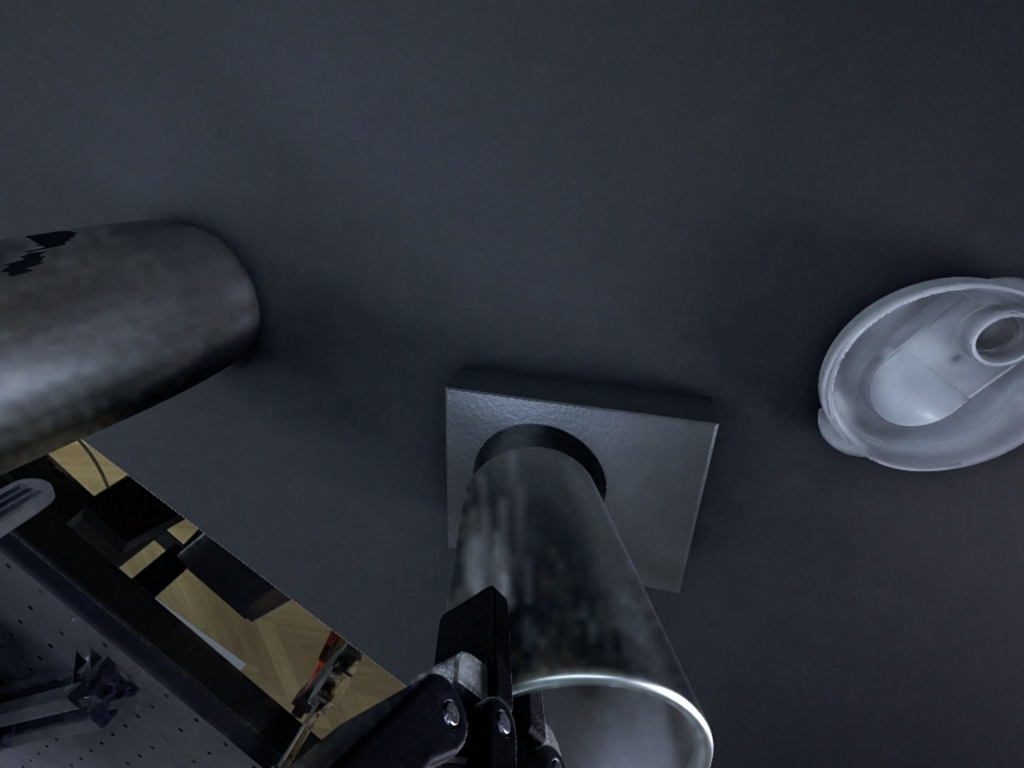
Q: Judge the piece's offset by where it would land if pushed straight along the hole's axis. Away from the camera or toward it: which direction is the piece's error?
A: Away from the camera.
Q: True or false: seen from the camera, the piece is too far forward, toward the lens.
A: False
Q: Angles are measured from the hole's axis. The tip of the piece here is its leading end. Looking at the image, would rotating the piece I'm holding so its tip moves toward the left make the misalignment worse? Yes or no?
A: Yes
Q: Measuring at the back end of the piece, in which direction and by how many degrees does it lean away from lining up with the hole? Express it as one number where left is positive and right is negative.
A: -16°
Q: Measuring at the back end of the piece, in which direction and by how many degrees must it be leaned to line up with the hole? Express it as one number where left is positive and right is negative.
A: +16°
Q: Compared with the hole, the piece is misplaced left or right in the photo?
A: Left
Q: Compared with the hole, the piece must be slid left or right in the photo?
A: Right
